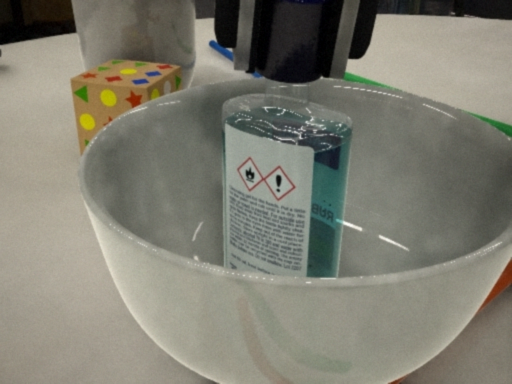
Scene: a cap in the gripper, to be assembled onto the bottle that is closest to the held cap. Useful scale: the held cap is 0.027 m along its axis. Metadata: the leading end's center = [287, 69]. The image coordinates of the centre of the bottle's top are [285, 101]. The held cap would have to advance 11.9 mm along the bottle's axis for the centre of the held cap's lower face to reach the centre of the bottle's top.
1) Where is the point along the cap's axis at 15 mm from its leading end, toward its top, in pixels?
[293, 25]
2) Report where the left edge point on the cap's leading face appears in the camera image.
[252, 65]
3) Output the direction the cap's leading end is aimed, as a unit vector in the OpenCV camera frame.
[-0.08, 0.82, 0.56]
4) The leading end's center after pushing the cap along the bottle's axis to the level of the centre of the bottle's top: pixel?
[286, 103]
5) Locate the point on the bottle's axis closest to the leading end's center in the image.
[287, 67]
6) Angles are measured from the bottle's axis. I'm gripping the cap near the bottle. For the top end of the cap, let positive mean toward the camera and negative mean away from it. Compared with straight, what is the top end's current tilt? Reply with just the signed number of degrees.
5
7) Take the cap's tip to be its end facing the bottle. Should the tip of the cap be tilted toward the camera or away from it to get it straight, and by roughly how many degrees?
Toward the camera, 5°
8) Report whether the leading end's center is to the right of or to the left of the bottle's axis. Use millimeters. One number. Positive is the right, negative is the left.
0.3
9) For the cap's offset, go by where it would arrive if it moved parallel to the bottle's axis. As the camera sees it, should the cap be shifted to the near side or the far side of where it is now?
the far side
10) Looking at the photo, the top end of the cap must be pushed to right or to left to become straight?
left
